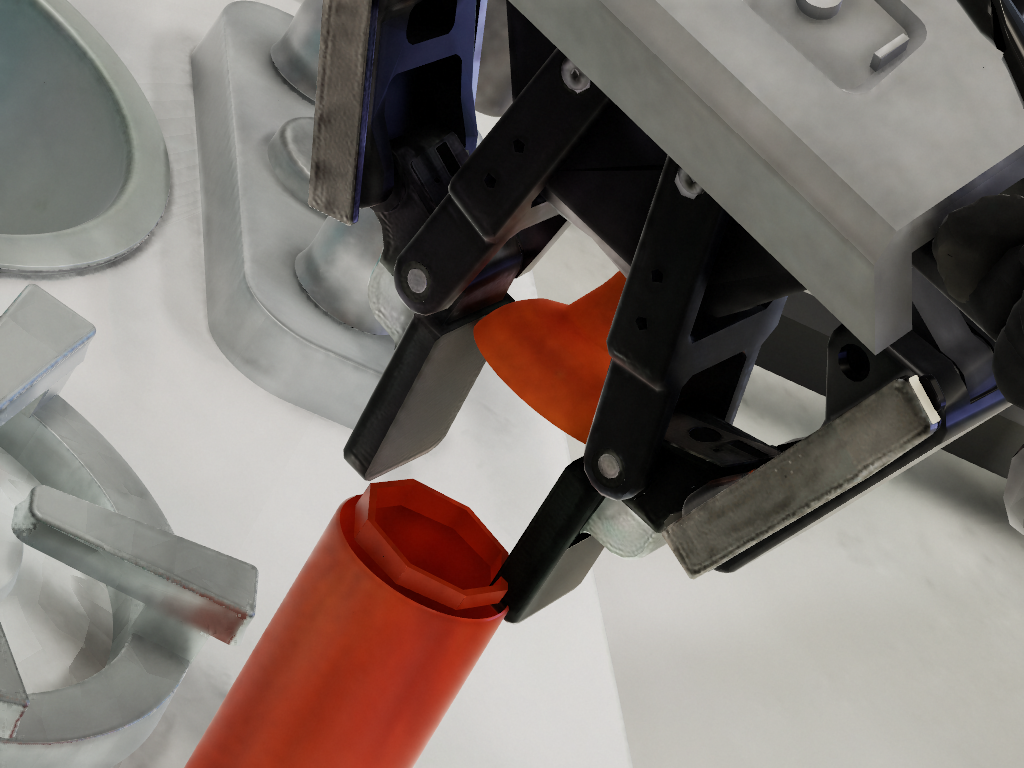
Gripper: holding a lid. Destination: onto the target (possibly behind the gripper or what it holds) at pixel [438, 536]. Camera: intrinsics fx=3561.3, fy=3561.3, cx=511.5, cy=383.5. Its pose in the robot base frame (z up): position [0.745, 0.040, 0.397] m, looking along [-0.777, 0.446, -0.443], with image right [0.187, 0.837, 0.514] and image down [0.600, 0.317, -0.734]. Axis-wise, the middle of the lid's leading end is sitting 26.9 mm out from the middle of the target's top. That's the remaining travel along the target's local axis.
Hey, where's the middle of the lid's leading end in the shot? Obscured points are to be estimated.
[553, 390]

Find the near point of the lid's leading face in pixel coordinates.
[536, 417]

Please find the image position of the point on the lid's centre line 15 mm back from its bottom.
[607, 326]

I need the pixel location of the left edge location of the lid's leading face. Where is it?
[474, 325]

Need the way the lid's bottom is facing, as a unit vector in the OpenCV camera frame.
[-0.61, 0.73, 0.30]

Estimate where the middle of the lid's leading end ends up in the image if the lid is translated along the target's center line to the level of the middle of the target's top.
[474, 503]

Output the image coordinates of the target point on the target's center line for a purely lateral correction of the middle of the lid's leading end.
[520, 421]

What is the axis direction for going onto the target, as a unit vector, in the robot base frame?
[0.00, 0.00, -1.00]

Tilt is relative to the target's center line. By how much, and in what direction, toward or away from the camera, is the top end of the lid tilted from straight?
8.8° away from the camera

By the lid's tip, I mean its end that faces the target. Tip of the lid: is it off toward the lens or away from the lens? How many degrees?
Toward the lens, 8.8°

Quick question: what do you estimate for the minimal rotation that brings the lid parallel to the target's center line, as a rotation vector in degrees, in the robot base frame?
[8, 5, 0]

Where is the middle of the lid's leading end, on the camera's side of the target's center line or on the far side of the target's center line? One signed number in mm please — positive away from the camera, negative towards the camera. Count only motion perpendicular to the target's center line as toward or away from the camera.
+17.0
